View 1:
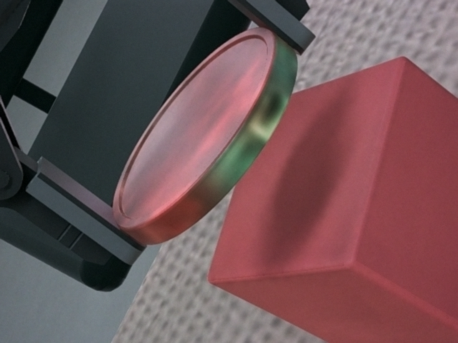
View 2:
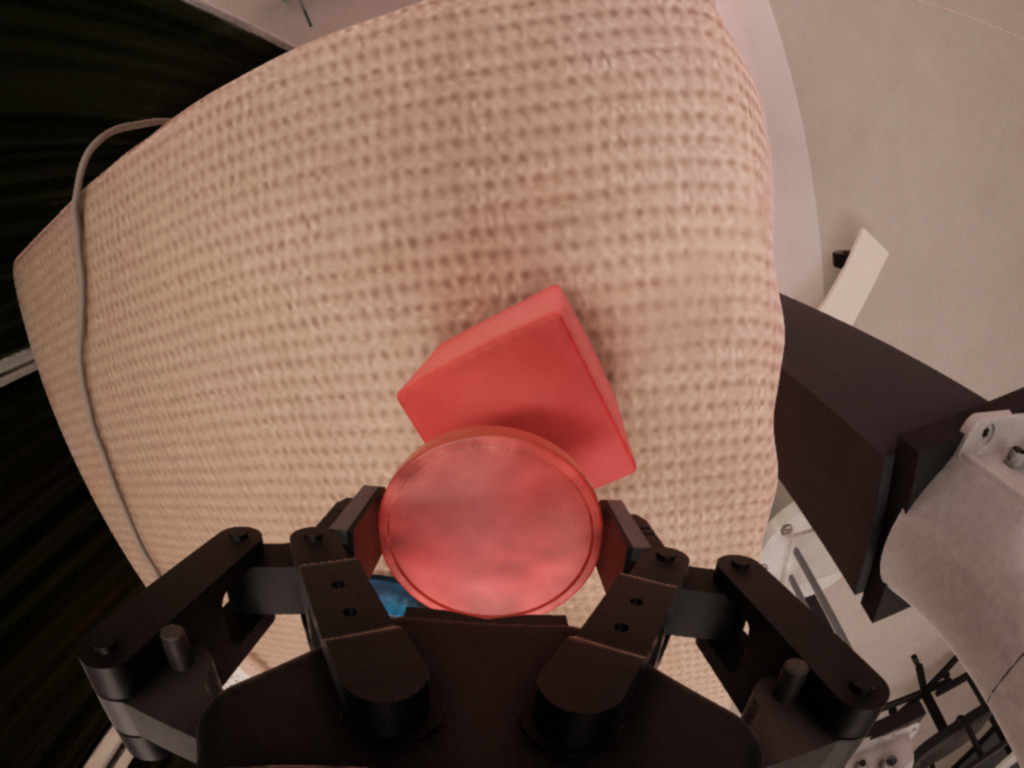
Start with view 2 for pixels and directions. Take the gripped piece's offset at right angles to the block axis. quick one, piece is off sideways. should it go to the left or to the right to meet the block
to the right
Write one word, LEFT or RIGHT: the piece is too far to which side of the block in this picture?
LEFT
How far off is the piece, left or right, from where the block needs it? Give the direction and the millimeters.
2.3 mm left
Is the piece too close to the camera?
No.
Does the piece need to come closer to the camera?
Yes.
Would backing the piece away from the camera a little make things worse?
Yes
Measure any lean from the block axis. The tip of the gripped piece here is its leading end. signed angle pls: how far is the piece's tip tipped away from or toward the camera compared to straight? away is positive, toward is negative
+8°
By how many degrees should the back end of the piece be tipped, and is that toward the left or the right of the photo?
5°, toward the left.
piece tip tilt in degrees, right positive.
-5
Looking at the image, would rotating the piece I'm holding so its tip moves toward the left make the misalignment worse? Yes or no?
Yes
